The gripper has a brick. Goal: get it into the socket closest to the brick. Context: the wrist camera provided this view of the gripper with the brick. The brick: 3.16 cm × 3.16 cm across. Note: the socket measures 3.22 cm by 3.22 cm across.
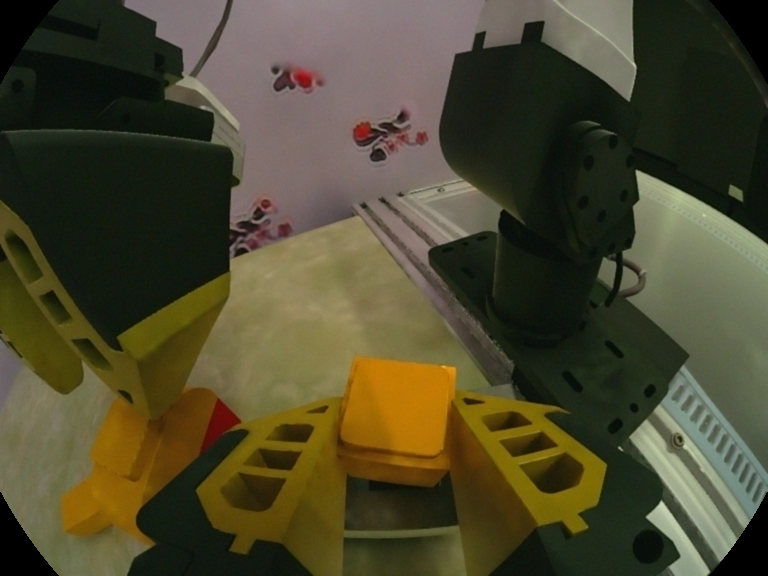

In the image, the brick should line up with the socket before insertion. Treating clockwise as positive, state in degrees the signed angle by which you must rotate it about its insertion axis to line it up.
-10.2°
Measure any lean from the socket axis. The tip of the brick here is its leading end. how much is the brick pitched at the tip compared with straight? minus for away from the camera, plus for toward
-8.1°
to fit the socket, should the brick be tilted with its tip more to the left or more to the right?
right
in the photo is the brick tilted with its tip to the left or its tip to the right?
left
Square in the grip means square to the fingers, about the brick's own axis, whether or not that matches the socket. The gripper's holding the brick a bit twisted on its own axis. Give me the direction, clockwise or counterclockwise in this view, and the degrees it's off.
Clockwise, 11.3°
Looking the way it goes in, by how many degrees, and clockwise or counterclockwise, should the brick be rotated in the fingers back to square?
It should be rotated 11.3° counterclockwise back to square.
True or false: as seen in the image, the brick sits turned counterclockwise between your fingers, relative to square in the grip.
False
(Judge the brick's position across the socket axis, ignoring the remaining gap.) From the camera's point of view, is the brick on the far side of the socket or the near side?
The far side
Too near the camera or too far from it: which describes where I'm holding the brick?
Too far from it.
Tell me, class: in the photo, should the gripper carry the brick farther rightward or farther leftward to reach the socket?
It should carry it farther leftward.
